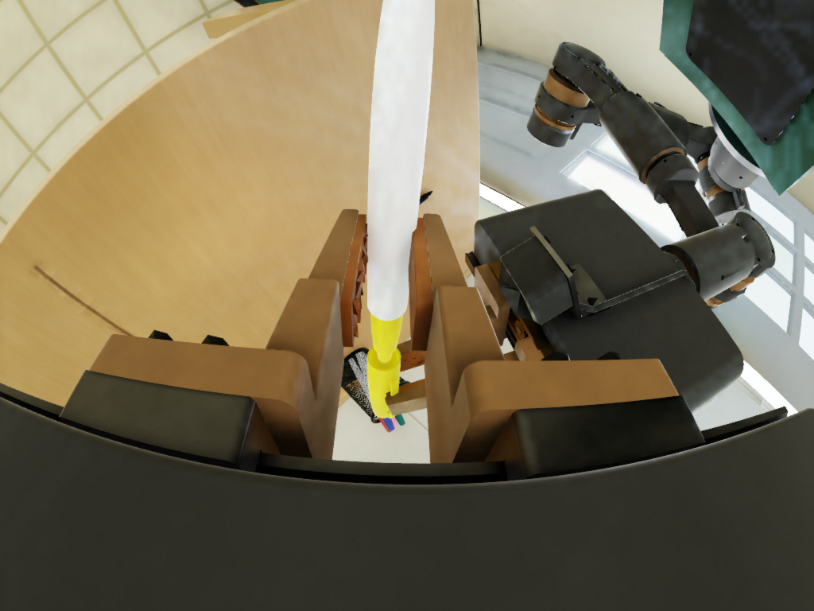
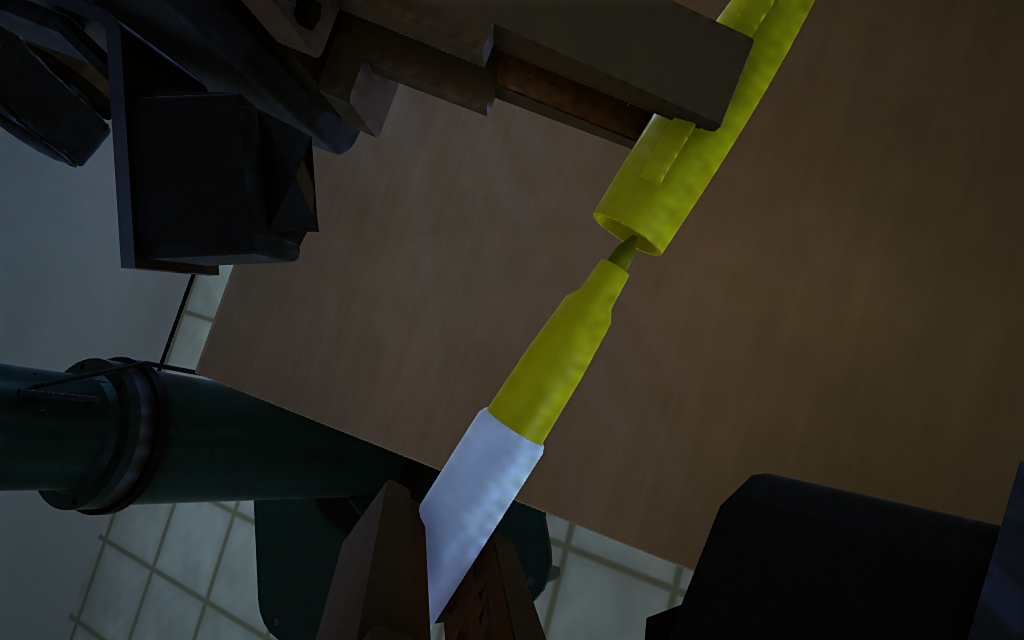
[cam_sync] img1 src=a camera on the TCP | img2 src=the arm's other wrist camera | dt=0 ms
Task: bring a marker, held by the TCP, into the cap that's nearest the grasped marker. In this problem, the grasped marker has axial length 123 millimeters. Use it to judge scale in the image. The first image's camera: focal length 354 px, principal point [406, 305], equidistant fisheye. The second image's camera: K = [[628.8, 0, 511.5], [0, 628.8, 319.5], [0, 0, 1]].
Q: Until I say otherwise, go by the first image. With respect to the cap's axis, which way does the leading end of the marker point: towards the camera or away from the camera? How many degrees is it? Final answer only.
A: 1 degree away

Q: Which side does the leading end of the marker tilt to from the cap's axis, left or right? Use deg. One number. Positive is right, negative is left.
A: -1

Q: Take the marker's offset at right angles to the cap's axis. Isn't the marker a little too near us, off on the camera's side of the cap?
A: Yes
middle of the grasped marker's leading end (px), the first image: [384, 364]
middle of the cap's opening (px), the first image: [384, 356]
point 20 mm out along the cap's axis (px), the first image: [384, 325]
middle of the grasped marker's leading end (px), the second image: [635, 236]
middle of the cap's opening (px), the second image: [626, 234]
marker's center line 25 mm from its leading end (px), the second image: [551, 368]
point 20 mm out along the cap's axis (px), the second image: [562, 336]
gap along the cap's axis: 0.2 mm
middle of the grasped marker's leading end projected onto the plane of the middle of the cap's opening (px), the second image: [635, 235]
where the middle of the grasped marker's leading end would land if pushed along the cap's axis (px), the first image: [384, 364]

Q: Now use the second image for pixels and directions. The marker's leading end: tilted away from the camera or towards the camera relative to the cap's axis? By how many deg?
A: 2 degrees away

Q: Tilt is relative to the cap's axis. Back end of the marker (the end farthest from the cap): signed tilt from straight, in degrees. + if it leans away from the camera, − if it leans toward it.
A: -2°
